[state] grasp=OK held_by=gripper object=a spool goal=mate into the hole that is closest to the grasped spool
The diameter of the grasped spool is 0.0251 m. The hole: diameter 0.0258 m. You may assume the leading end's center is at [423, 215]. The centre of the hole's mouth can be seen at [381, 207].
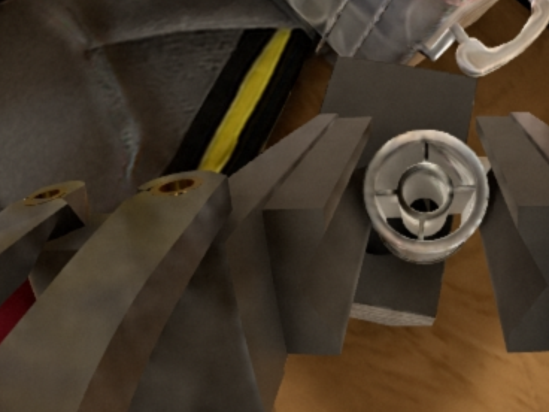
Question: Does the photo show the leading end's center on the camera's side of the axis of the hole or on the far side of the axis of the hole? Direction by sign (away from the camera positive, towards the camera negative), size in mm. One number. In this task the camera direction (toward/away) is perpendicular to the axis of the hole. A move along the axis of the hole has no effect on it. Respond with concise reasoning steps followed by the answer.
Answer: Leading end at [423, 215], hole at [381, 207]
Gap along the axis ≈ 4.7 mm
Pushed straight in, it lands at [423, 220]
Its miss has a component of 15.4 px towards the camera
Scale that way ≈ 3.6 px/mm
Offset = 15.4 / 3.6 = 4.3 mm
So: -4.3
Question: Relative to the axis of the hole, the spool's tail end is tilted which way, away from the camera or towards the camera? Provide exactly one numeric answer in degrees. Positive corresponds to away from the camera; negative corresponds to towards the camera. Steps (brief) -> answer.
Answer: If it were straight, the spool would be seen about 17° from end-on
It's seen about 8° from end-on
Its tail end leans 17 - 8 = 9° towards the camera, so its leading end points away from the camera
So: -9
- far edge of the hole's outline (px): [379, 163]
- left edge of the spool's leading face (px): [374, 218]
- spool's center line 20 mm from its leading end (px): [424, 201]
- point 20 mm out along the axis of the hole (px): [376, 181]
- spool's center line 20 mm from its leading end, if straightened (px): [425, 188]
